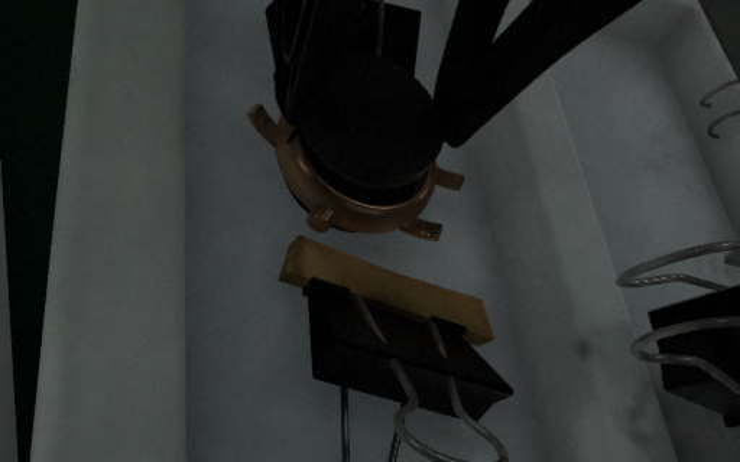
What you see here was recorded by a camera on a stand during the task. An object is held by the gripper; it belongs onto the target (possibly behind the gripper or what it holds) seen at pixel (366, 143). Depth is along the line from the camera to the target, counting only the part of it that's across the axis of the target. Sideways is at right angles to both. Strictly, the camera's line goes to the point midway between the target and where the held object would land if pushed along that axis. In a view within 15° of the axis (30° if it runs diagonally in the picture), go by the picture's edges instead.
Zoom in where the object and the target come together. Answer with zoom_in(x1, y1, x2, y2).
zoom_in(200, 0, 480, 280)
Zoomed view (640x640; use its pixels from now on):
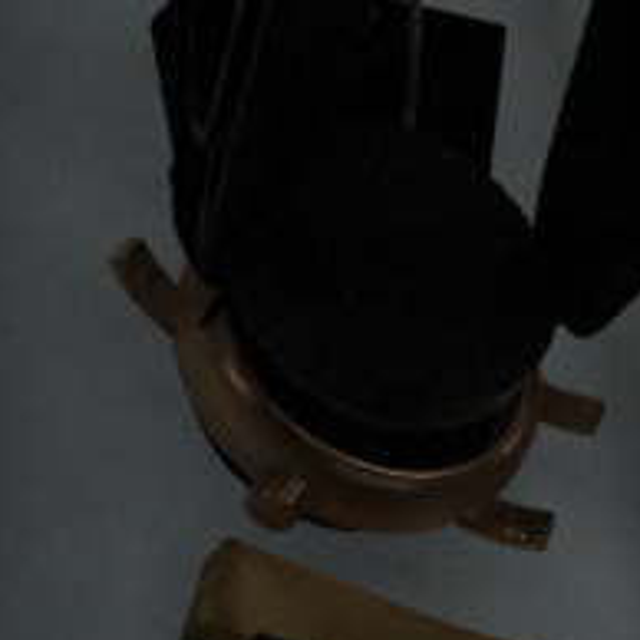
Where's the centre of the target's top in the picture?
(381, 327)
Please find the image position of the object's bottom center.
(380, 291)
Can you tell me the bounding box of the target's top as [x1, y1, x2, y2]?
[203, 176, 544, 493]
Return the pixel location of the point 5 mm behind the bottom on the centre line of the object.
(400, 262)
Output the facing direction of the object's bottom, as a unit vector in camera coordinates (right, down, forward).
[-0.41, 0.47, 0.78]
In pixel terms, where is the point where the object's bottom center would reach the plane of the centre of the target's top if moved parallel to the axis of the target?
(364, 313)
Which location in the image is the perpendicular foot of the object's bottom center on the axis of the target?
(397, 306)
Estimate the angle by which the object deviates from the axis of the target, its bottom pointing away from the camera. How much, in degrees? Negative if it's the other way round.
-0.3
